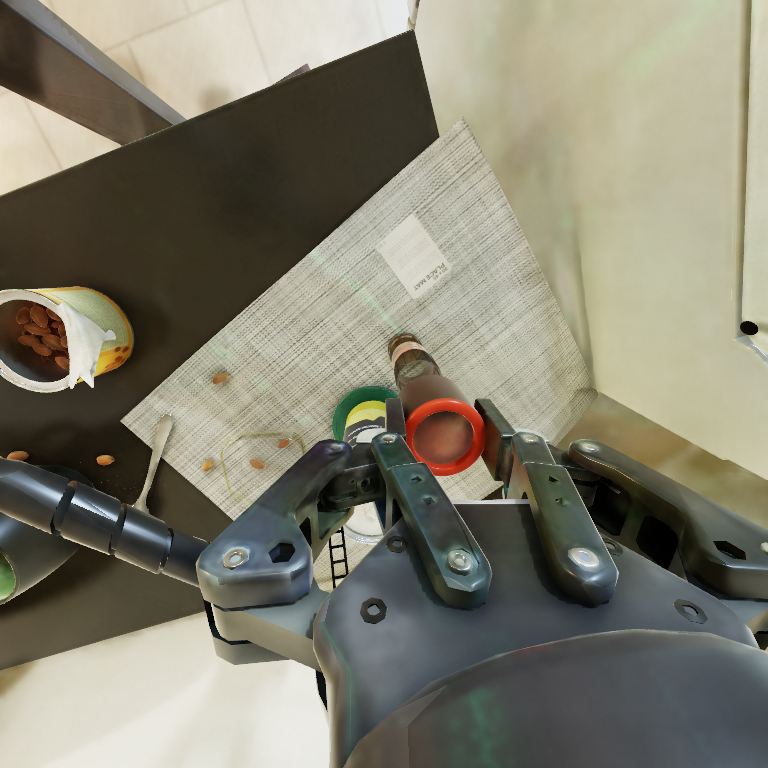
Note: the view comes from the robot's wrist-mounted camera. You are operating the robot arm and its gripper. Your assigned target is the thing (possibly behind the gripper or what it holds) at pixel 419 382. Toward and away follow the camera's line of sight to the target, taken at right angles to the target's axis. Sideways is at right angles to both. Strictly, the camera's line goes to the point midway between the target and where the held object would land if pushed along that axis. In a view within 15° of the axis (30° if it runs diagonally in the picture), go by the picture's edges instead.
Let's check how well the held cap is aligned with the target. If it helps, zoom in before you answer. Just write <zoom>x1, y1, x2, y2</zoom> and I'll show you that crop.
<zoom>340, 330, 500, 490</zoom>
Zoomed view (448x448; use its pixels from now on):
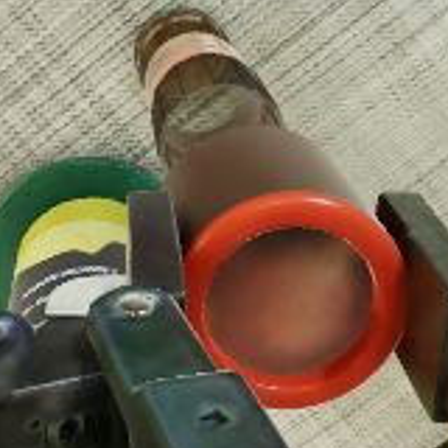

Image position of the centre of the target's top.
(223, 147)

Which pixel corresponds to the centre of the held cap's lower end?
(253, 221)

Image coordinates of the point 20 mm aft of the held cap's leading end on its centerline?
(269, 266)

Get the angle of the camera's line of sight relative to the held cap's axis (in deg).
24

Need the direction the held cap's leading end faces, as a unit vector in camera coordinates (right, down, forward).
[-0.01, -0.32, 0.95]

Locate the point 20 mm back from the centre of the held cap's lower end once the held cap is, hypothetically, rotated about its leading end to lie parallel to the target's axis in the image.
(271, 266)

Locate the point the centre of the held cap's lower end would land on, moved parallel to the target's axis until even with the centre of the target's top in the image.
(218, 132)

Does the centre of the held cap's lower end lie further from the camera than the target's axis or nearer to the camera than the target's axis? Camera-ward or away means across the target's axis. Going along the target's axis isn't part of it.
nearer

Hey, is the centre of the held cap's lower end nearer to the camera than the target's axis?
yes

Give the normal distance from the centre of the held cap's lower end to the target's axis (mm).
4.3

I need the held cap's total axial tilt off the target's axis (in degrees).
1
